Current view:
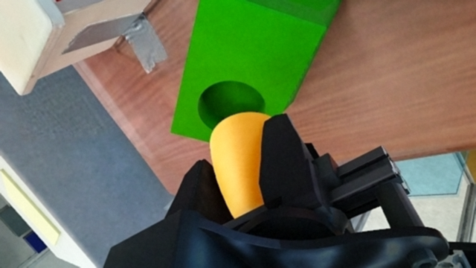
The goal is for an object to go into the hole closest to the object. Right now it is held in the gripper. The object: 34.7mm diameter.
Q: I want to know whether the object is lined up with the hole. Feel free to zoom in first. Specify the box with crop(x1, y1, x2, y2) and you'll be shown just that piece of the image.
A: crop(130, 38, 360, 268)
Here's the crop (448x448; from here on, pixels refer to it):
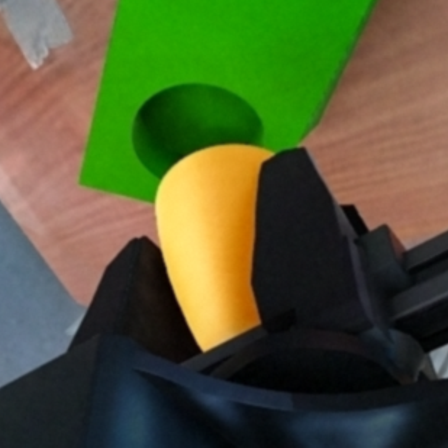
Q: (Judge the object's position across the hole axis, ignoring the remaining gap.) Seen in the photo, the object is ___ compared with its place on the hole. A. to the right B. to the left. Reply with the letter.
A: A
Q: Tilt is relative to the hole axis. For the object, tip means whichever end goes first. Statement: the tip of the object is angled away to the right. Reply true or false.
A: false
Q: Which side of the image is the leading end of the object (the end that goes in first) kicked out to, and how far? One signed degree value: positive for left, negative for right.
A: 5.7°
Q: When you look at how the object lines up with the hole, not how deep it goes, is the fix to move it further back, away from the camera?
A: Yes
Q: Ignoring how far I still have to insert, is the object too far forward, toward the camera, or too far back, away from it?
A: It's too far forward.
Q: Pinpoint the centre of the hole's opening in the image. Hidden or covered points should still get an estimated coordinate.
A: (198, 140)
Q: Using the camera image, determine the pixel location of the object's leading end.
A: (230, 200)
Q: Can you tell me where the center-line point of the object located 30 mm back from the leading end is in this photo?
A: (242, 303)
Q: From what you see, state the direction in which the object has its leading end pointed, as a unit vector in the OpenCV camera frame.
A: [-0.06, -0.67, 0.74]
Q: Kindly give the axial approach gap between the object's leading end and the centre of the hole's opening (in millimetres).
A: 27.6 mm
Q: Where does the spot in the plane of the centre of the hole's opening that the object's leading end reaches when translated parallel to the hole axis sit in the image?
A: (232, 130)
